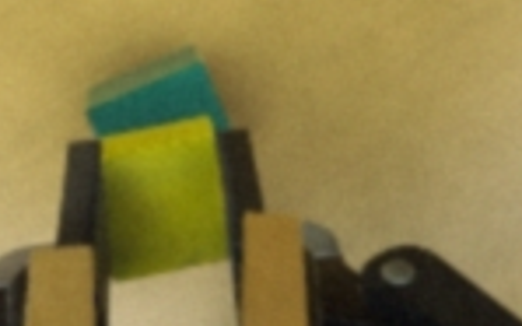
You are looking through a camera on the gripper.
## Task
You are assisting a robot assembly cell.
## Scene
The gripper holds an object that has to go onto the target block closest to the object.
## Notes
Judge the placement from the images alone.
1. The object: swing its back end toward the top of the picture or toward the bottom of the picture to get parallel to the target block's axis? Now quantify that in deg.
Up, 1°

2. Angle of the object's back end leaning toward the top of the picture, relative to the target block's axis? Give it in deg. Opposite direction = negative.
-1

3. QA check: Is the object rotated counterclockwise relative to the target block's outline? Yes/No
No

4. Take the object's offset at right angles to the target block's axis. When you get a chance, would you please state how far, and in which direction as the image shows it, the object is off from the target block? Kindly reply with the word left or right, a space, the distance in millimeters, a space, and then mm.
left 1.9 mm

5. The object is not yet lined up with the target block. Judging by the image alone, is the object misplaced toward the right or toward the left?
Toward the left

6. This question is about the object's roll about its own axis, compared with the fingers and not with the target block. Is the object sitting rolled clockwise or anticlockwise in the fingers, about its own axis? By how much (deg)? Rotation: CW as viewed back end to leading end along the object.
Anticlockwise, 6°

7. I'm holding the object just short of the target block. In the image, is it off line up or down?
down
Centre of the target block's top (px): (166, 140)
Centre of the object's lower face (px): (162, 186)
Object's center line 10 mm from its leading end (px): (162, 201)

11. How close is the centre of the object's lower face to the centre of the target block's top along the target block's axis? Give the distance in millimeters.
Hard to tell when looking along the axis: roughly 0 to 22 mm. A side view would settle it.
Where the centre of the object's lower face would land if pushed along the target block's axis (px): (158, 161)
